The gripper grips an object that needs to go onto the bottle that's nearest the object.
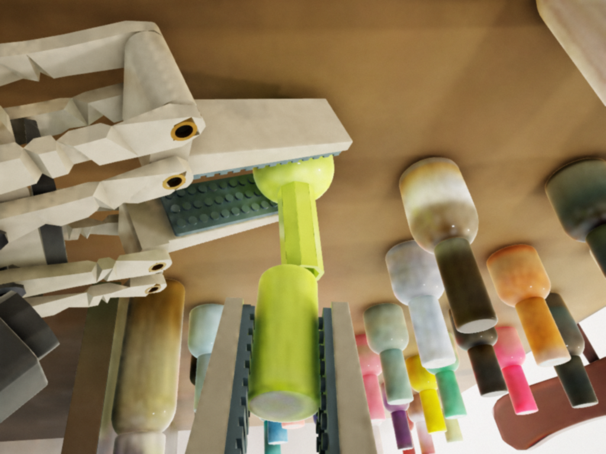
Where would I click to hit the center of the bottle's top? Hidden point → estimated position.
(303, 275)

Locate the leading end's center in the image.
(288, 282)

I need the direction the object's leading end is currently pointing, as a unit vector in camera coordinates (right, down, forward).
[0.01, -0.67, 0.74]

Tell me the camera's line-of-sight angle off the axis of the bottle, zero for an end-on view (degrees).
61.7

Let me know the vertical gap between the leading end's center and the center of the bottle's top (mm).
5.8

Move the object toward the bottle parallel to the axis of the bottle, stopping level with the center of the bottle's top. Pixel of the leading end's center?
(286, 265)

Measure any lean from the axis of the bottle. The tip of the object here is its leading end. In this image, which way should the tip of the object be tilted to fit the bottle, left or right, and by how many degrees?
Left, 4.8 degrees

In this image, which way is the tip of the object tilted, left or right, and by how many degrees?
Right, 4.8 degrees

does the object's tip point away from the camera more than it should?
yes

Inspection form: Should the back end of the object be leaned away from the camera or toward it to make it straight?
The back end should be leaned 13.4° away from the camera.

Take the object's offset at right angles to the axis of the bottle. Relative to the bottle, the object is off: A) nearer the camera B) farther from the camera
A

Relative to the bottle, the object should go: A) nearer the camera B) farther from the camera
B

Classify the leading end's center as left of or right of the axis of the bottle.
Left

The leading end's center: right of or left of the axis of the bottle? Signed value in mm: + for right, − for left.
-4.6
